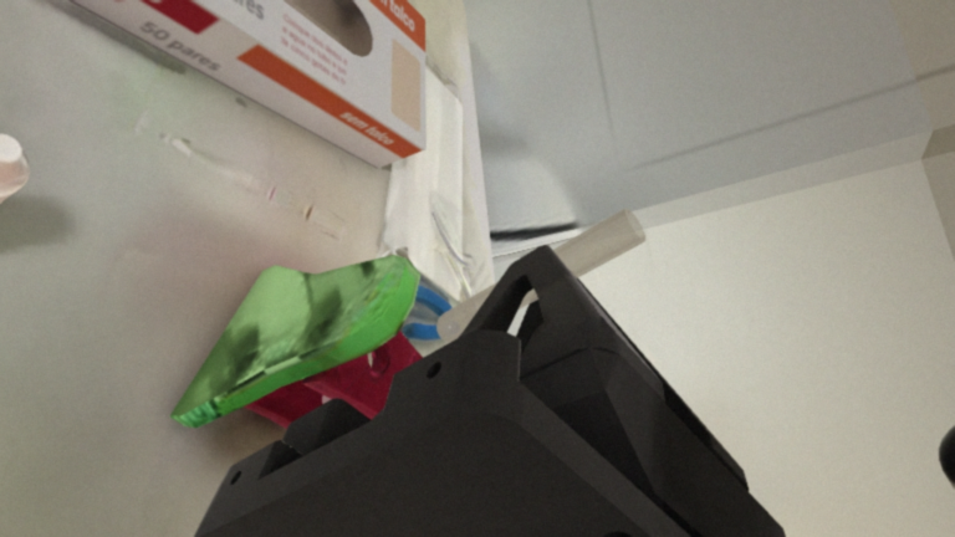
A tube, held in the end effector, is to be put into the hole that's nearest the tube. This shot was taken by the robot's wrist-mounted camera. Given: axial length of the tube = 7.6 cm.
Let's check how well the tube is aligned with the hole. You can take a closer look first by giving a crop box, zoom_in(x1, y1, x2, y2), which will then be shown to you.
zoom_in(290, 230, 520, 460)
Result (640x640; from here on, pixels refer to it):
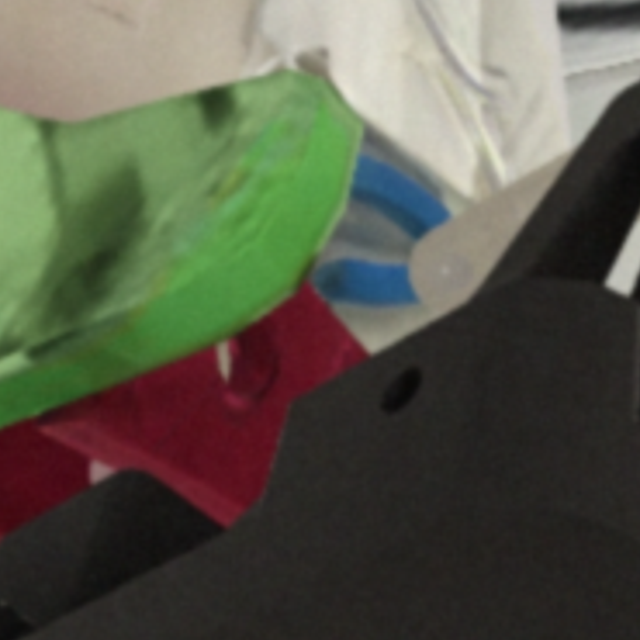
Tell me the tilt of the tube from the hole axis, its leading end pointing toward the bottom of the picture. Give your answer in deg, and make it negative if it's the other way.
15
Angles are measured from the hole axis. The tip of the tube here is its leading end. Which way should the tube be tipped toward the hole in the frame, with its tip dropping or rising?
rising
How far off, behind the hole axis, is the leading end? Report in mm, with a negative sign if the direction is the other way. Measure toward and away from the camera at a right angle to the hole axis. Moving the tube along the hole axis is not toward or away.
-9.4
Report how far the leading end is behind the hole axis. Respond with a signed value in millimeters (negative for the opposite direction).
-9.4
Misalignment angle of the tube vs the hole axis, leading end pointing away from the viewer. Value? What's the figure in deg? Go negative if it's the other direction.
3
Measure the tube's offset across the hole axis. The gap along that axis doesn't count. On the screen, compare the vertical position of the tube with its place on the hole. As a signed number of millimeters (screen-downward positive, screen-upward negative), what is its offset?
-3.8 mm
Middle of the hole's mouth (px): [249, 348]
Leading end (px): [421, 287]
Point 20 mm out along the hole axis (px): [362, 328]
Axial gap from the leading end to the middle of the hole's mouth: 37.0 mm
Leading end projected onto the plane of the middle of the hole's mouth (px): [199, 330]
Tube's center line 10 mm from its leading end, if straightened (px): [488, 273]
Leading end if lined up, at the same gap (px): [467, 309]
